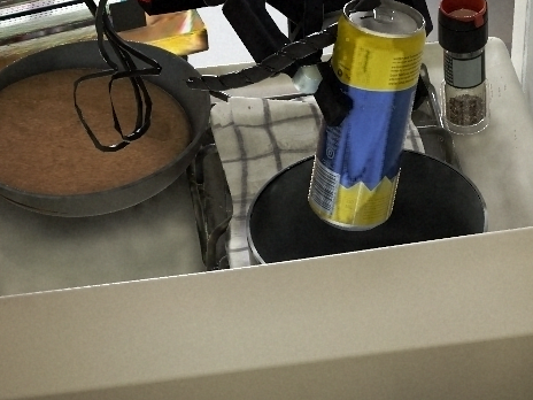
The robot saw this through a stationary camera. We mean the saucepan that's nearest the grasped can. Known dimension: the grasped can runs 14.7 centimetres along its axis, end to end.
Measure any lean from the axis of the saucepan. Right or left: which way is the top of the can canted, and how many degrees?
Right, 10 degrees
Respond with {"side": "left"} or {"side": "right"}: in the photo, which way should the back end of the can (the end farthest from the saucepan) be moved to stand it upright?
{"side": "left"}
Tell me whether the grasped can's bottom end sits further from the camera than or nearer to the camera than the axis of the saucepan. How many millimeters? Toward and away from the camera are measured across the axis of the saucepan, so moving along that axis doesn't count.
Further, 1 mm
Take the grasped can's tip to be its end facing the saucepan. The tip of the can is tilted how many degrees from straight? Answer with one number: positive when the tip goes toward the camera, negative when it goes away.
+9°
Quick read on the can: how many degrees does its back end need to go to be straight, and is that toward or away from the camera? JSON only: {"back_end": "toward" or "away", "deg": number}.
{"back_end": "toward", "deg": 9}
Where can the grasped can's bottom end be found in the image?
(348, 212)
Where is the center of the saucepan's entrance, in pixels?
(366, 218)
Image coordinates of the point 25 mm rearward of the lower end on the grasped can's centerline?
(354, 181)
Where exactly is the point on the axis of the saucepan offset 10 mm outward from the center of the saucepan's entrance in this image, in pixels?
(366, 207)
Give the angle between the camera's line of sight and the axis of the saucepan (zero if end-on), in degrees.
49°
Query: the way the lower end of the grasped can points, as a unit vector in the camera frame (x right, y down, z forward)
[-0.16, 0.82, 0.55]
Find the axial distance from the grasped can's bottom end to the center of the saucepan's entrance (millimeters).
5 mm
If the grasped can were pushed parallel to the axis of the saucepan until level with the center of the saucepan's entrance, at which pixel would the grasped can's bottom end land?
(348, 218)
